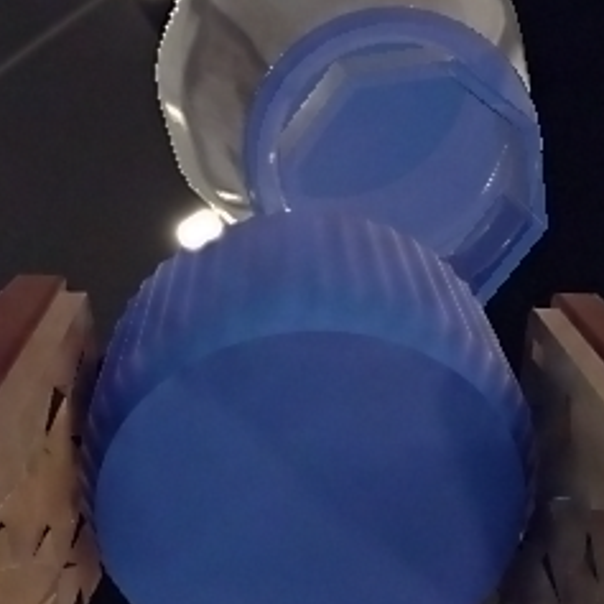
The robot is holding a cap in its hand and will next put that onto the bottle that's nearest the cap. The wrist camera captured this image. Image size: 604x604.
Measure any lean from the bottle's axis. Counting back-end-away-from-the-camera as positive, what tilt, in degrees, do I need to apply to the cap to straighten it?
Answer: -4 degrees

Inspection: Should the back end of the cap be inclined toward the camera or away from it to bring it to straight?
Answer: The back end should be inclined 4° toward the camera.

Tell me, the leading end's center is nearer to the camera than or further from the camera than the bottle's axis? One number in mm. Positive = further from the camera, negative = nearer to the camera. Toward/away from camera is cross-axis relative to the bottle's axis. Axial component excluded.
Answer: 7.8

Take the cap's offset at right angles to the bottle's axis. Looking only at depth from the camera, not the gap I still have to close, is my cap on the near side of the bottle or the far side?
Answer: It's on the far side.

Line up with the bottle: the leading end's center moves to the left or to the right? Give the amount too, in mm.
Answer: right, 14.0 mm

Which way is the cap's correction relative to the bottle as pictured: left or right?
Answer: Right
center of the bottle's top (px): [418, 195]
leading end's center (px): [302, 399]
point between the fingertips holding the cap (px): [304, 439]
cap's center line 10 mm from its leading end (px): [308, 472]
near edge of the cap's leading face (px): [239, 218]
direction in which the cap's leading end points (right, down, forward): [0.02, -0.43, 0.90]
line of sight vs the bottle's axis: 17°
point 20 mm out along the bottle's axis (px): [462, 265]
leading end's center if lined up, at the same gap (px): [454, 252]
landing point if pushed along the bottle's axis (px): [295, 318]
